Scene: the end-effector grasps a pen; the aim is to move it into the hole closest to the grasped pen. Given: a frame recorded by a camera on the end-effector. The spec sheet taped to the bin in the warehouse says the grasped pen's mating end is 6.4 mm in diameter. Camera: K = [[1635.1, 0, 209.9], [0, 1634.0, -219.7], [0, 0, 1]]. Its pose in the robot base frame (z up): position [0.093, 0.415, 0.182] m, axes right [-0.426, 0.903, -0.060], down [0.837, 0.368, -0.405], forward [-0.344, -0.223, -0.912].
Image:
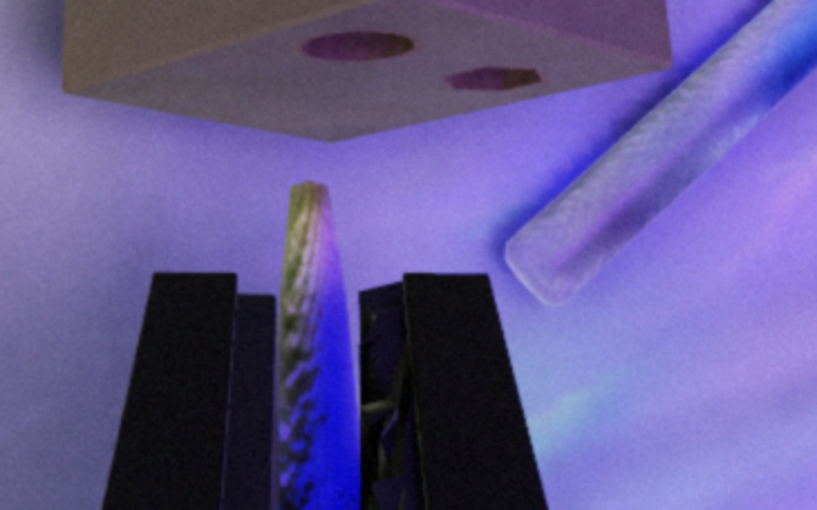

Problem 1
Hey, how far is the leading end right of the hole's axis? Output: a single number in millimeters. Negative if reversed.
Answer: -4.6
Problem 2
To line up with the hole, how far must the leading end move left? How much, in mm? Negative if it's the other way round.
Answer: -4.6
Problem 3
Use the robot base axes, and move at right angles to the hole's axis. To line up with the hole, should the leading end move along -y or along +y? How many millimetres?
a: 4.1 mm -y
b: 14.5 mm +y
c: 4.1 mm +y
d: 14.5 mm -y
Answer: c
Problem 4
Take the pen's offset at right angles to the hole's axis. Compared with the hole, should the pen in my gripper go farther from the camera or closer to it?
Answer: It should go closer to the camera.
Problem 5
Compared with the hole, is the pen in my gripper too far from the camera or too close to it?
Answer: It's too far from the camera.
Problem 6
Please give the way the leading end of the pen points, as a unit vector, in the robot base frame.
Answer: [-0.90, -0.43, 0.03]
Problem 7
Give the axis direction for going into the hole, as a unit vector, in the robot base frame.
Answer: [-0.90, -0.43, 0.00]
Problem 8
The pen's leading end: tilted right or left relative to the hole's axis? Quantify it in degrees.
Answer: 0 degrees
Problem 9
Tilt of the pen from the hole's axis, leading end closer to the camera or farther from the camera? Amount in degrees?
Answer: 2 degrees closer
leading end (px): x=309, y=180
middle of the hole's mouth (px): x=358, y=46
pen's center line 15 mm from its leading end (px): x=314, y=366
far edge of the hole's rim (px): x=357, y=61
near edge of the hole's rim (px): x=358, y=31
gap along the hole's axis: 11.2 mm
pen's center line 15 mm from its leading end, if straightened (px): x=314, y=366
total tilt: 2 degrees
